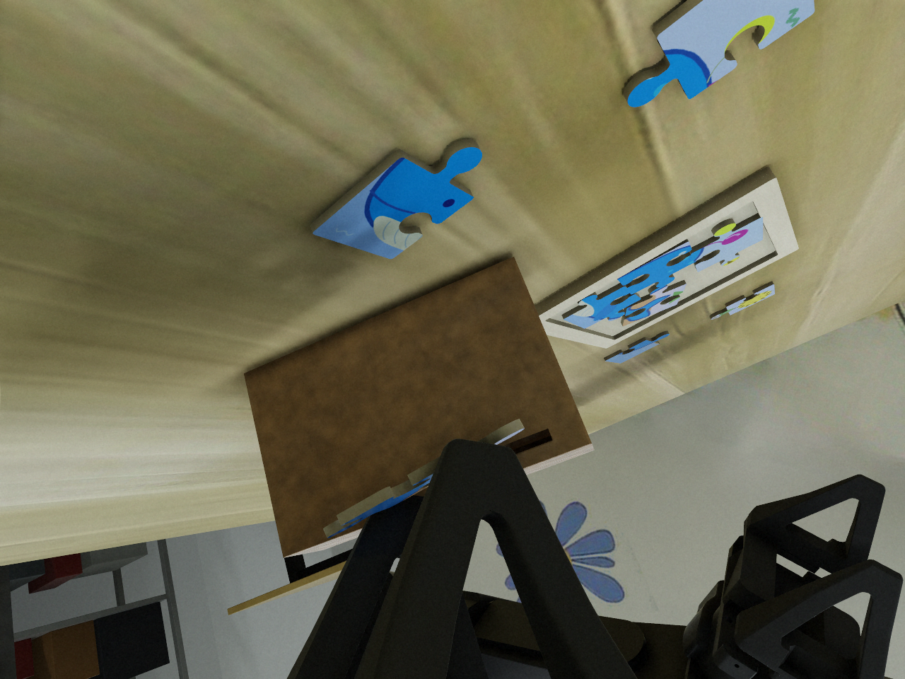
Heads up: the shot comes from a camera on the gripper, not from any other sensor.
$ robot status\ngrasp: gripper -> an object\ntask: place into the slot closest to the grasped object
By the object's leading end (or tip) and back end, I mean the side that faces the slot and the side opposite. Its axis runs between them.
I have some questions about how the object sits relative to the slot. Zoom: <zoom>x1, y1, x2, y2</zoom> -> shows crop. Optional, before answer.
<zoom>330, 260, 680, 610</zoom>
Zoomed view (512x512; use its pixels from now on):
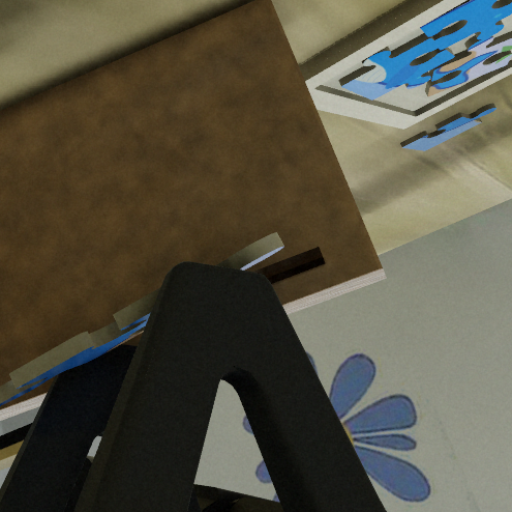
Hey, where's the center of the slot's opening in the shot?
(199, 301)
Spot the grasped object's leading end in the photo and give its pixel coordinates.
(161, 313)
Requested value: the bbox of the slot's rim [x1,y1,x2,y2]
[80, 246, 325, 353]
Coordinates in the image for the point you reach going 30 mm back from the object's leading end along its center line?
(99, 332)
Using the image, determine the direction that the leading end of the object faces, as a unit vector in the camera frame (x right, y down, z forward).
[0.27, 0.14, 0.95]
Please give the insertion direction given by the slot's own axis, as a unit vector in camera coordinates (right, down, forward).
[0.26, 0.25, 0.93]
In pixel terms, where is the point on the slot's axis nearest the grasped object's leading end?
(158, 293)
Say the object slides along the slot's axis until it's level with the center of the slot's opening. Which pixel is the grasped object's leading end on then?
(202, 318)
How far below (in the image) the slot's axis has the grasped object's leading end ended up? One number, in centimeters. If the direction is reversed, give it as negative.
0.35
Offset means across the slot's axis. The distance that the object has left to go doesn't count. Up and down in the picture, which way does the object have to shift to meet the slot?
Up
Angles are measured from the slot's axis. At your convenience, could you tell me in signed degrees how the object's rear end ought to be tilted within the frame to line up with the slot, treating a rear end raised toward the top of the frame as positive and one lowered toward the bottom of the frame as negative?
+6°
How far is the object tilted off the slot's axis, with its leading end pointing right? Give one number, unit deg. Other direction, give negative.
0
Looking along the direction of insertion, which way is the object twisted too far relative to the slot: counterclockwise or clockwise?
counterclockwise
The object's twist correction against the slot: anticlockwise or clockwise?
The twist correction is clockwise.
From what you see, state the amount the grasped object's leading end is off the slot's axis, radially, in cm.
0.35 cm
